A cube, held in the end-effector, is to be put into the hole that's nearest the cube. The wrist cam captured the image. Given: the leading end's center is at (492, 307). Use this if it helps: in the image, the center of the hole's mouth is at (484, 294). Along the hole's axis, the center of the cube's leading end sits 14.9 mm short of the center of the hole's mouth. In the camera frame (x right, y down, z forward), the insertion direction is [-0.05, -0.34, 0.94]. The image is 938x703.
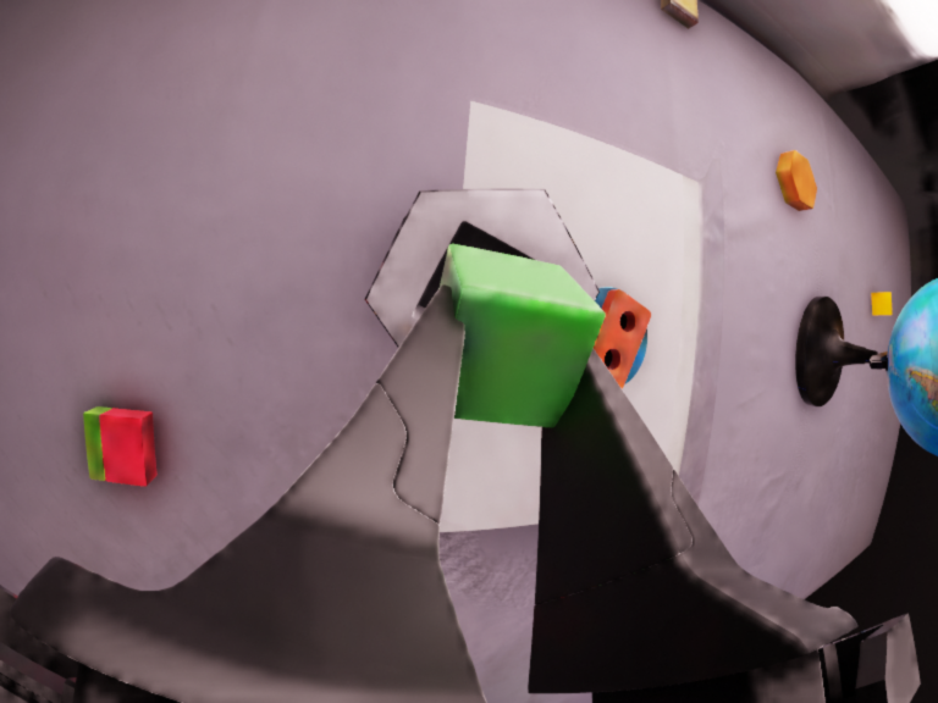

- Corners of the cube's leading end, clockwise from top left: (448, 242), (562, 265), (529, 363), (425, 348)
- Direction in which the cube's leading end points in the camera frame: [-0.12, -0.49, 0.86]
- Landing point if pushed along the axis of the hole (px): (486, 293)
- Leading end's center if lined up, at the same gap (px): (490, 308)
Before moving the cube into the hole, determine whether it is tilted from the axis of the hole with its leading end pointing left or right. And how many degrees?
Left, 4°
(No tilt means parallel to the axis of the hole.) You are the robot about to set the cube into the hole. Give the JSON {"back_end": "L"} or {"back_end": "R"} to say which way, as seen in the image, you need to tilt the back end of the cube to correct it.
{"back_end": "L"}
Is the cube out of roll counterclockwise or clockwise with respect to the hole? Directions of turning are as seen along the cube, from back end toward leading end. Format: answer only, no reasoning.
Counterclockwise
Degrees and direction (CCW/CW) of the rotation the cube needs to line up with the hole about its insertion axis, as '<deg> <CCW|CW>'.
16 CW
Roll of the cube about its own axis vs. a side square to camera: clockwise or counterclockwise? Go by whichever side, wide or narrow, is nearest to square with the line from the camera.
Clockwise
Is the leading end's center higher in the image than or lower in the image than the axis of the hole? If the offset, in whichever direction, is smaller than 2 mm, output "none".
none
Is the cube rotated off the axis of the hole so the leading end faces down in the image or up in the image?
Up
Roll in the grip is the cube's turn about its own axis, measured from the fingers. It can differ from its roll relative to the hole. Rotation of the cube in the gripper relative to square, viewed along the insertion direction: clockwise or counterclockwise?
Counterclockwise
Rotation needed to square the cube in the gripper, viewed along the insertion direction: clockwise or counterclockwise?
Clockwise
